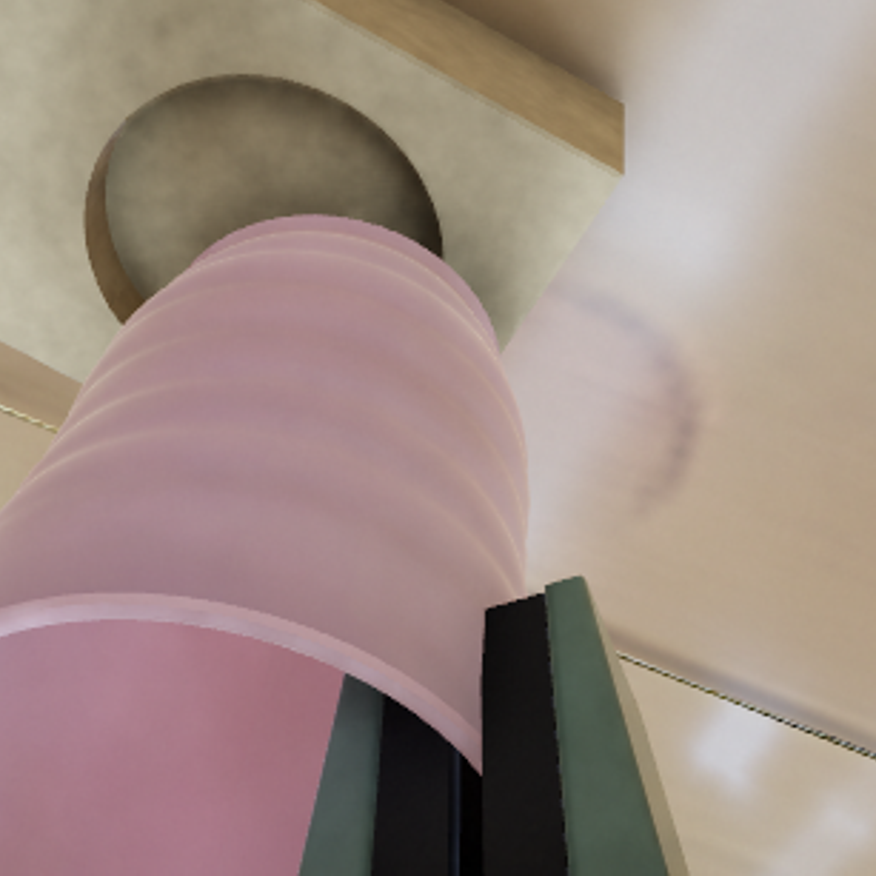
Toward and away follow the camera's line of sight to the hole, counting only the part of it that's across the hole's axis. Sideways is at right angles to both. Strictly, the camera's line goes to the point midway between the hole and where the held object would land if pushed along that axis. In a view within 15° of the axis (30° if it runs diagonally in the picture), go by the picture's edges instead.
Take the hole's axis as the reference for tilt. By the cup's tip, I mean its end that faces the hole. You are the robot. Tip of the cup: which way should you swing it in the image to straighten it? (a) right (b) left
a
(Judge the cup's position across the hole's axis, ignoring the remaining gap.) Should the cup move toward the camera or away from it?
toward
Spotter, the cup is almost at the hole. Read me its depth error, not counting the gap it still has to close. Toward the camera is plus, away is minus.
-10.7 mm
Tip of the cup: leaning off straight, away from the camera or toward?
Toward
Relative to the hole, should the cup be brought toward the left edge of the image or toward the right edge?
It should be brought toward the left edge.
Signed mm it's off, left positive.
-18.9 mm
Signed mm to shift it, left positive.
18.9 mm
